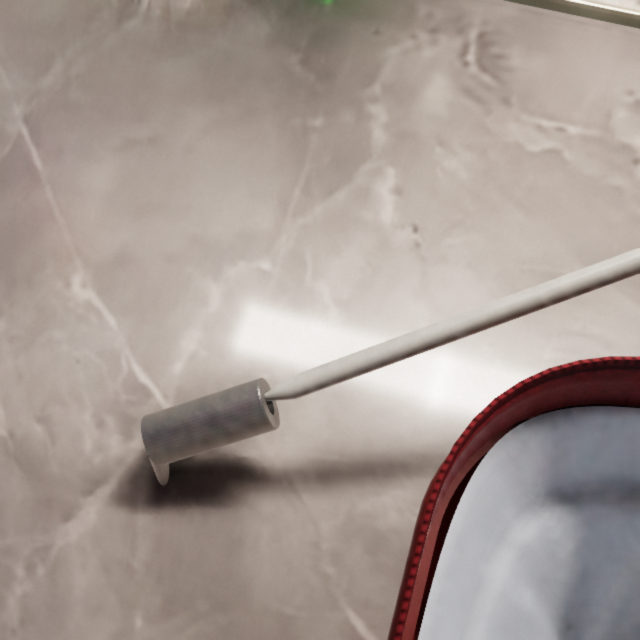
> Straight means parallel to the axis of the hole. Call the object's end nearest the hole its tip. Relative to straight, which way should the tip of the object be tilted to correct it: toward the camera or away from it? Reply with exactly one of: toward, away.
away
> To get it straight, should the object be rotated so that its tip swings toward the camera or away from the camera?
Away from the camera
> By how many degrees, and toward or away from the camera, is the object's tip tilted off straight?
3 degrees, toward the camera.
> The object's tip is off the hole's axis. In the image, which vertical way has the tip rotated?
Down
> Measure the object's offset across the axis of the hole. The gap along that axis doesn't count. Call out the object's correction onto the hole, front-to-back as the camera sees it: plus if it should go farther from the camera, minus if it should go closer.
+3.8 mm
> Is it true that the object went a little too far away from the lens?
No
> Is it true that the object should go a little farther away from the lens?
Yes
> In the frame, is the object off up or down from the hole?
up
